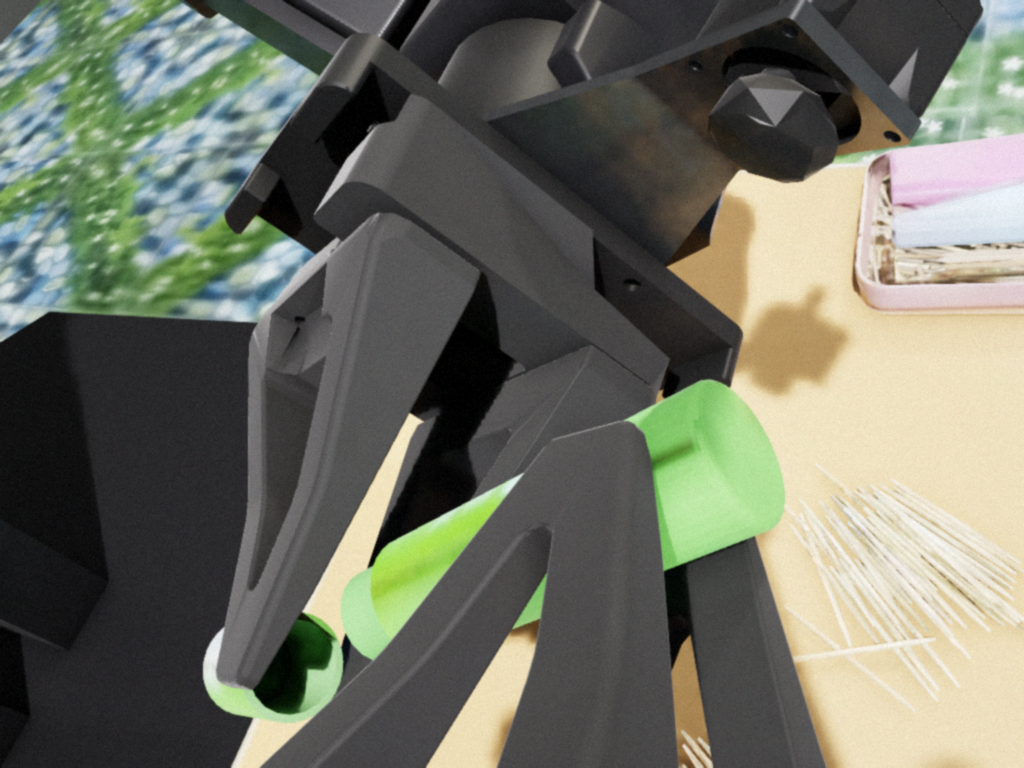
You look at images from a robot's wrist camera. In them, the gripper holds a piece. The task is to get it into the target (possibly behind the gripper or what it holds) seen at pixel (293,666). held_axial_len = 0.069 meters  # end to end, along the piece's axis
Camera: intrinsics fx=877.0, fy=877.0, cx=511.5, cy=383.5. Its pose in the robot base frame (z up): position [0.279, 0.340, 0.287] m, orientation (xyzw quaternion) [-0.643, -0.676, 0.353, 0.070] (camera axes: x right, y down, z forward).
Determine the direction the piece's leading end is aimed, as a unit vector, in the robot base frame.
[0.16, -0.90, -0.41]
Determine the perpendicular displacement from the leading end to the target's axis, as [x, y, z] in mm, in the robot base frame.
[8.7, -1.8, 0.5]
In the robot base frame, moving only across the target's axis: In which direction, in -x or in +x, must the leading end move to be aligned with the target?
+x
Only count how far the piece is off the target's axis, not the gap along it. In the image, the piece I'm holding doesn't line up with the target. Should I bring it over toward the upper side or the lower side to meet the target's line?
lower
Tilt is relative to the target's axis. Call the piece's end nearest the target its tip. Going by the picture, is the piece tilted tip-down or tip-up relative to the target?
tip-down
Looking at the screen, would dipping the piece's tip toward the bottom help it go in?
No
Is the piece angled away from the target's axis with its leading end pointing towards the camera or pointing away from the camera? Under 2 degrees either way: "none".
towards
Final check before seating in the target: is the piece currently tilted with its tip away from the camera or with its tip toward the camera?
It is tilted with its tip 13° toward the camera.
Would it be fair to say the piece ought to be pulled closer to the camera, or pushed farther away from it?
pulled
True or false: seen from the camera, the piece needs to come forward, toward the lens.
True
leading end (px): (378, 615)
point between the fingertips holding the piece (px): (651, 476)
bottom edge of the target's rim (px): (291, 714)
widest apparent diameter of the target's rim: 96 px
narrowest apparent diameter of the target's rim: 84 px
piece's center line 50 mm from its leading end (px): (620, 505)
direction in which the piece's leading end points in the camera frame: [-0.71, 0.43, 0.56]
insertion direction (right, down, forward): [-0.56, 0.25, 0.79]
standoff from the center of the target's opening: 26 mm
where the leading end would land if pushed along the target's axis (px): (317, 620)
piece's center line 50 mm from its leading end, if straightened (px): (568, 599)
